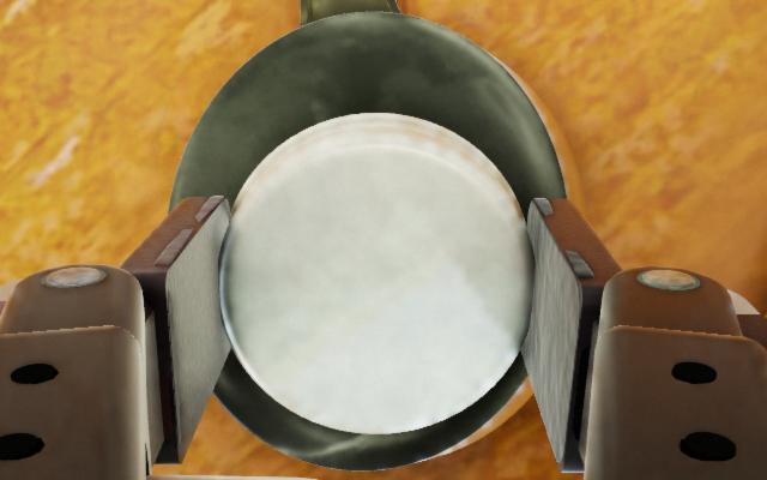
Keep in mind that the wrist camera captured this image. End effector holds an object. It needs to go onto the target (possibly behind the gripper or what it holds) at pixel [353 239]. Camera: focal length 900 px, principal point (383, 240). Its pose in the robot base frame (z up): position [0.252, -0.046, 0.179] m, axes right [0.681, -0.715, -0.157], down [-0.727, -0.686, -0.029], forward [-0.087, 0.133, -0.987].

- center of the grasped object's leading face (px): (376, 264)
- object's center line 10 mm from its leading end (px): (376, 288)
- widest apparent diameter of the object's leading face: 306 px
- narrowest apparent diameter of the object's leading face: 289 px
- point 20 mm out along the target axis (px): (325, 234)
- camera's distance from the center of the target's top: 14.3 cm
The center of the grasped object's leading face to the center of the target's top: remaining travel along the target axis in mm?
Unclear when looking along the axis: probably 0 to 15 mm. A side view would help.
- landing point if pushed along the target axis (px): (389, 264)
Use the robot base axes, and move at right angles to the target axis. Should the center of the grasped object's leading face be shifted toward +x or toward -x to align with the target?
-x
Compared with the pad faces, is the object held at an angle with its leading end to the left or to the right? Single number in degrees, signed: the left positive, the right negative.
0.6
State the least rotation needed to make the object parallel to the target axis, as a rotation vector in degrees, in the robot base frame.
[-19, 7, 0]
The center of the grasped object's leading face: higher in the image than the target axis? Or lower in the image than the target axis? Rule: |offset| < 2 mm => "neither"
lower
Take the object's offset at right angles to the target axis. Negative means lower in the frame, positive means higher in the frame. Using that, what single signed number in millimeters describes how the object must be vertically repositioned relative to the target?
+4 mm
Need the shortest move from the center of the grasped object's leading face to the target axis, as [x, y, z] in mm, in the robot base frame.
[-1.0, 7.0, 0.0]
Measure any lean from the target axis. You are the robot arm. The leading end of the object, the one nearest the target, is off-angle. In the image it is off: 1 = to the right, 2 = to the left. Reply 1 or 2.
2
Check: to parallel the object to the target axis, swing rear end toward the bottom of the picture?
no
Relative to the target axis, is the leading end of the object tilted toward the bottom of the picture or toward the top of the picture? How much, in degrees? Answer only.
up, 18.3°
